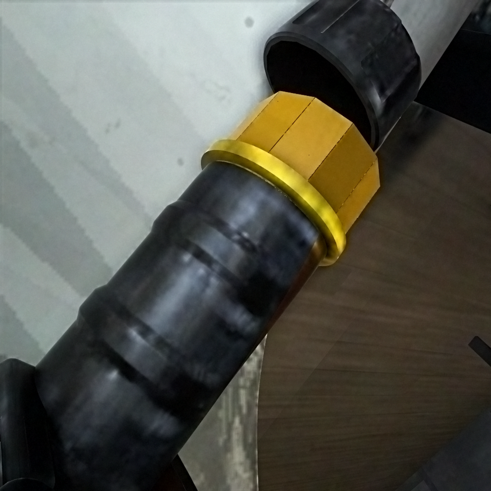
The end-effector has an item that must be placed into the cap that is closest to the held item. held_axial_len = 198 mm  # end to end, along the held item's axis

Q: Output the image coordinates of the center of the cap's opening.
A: x=316, y=103
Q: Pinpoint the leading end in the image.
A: x=313, y=153
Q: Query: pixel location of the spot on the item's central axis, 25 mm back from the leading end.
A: x=267, y=211
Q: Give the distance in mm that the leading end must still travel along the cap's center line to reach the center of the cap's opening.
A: 16.6 mm
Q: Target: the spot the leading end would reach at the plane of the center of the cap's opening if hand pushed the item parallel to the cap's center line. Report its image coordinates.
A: x=349, y=117
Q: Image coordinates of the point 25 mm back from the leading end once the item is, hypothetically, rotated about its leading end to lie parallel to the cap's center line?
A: x=259, y=208
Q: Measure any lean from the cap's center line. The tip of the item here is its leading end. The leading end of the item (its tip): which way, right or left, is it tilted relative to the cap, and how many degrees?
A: Left, 5°
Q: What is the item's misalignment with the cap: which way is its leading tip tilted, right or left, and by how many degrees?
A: Left, 5 degrees
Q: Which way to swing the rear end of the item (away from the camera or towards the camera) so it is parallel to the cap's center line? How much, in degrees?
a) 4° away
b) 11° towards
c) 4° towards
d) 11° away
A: d
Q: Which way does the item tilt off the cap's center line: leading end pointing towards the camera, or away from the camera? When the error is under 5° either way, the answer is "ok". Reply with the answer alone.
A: Away
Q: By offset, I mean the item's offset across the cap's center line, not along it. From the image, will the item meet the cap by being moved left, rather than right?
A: Yes
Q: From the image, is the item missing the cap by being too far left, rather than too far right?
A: No
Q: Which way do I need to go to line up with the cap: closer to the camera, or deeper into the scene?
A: Deeper into the scene.
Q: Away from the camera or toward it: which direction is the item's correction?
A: Away from the camera.
